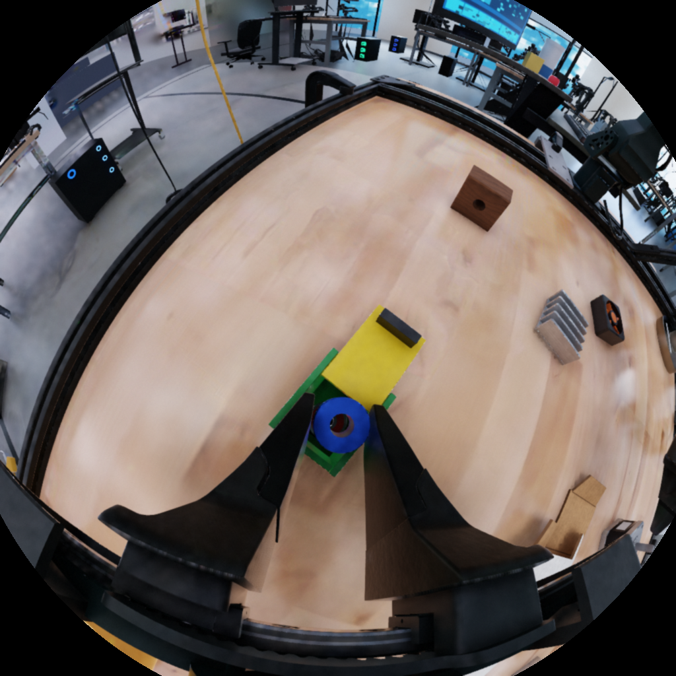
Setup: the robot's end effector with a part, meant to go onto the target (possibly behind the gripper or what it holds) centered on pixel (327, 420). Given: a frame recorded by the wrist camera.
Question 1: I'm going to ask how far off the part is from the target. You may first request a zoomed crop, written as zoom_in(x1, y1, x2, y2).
zoom_in(280, 380, 380, 480)
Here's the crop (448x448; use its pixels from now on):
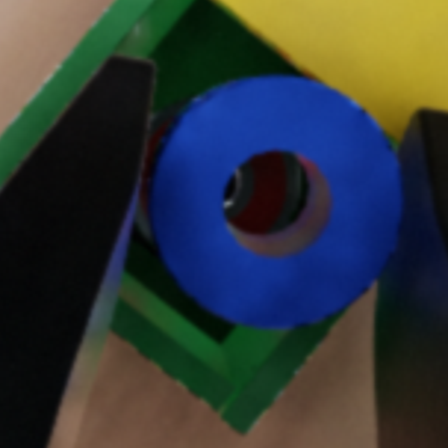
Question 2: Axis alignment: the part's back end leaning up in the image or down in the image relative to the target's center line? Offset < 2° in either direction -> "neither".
down
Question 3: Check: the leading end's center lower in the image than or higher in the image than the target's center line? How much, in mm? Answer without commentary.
1 mm lower
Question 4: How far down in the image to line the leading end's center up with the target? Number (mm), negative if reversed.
-1
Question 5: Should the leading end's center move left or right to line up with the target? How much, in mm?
3 mm left
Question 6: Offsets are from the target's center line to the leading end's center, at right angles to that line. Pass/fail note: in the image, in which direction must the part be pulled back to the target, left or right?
Left
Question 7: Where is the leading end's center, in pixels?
(261, 188)
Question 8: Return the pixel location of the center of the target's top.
(212, 181)
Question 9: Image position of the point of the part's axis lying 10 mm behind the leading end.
(272, 199)
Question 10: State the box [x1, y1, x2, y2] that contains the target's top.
[122, 92, 301, 269]
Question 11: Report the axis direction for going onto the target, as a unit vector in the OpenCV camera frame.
[-0.08, 0.32, 0.94]
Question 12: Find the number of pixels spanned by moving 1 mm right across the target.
9.4
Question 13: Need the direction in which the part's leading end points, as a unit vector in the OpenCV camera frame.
[-0.09, 0.23, 0.97]
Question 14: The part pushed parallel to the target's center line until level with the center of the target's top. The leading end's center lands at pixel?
(244, 189)
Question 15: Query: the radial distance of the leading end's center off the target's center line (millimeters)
4
